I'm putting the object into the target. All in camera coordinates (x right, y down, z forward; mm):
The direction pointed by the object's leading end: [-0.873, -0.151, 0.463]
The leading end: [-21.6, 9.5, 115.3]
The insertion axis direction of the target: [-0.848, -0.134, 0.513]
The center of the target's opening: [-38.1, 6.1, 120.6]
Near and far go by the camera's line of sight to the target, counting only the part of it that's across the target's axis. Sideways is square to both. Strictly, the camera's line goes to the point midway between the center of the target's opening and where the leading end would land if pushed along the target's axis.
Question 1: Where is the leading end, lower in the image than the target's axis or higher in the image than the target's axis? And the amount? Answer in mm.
lower, 0.3 mm

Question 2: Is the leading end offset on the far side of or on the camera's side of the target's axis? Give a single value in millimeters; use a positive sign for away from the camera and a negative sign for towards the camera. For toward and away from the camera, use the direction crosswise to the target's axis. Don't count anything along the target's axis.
4.2

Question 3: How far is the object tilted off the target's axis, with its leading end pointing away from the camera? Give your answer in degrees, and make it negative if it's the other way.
-3.4
